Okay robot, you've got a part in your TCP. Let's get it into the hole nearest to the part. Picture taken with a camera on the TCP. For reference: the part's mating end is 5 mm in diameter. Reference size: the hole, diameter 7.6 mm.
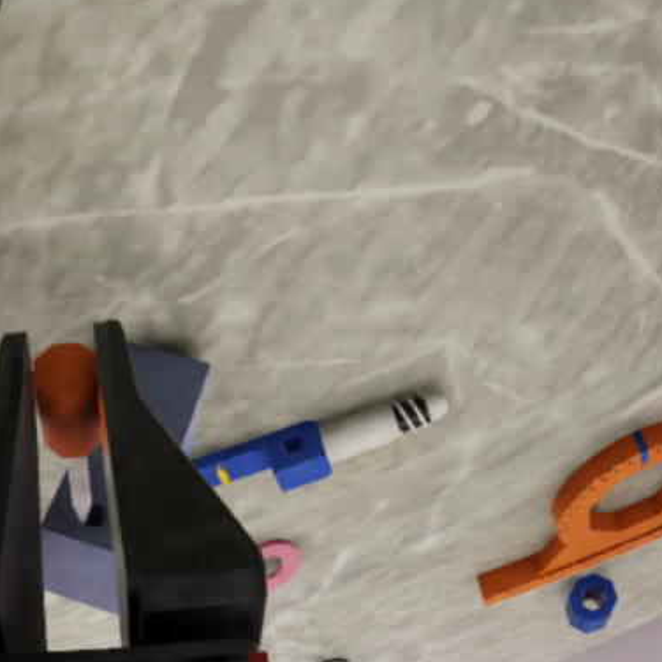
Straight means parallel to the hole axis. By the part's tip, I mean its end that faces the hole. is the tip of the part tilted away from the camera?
yes

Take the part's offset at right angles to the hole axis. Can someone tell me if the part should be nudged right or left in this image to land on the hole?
It should be nudged right.

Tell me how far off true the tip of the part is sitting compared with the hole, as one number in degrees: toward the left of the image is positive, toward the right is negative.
-4°

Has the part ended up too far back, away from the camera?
No

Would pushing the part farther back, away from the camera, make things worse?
No

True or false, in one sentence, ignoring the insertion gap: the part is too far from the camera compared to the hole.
False, it is not too far from the camera.
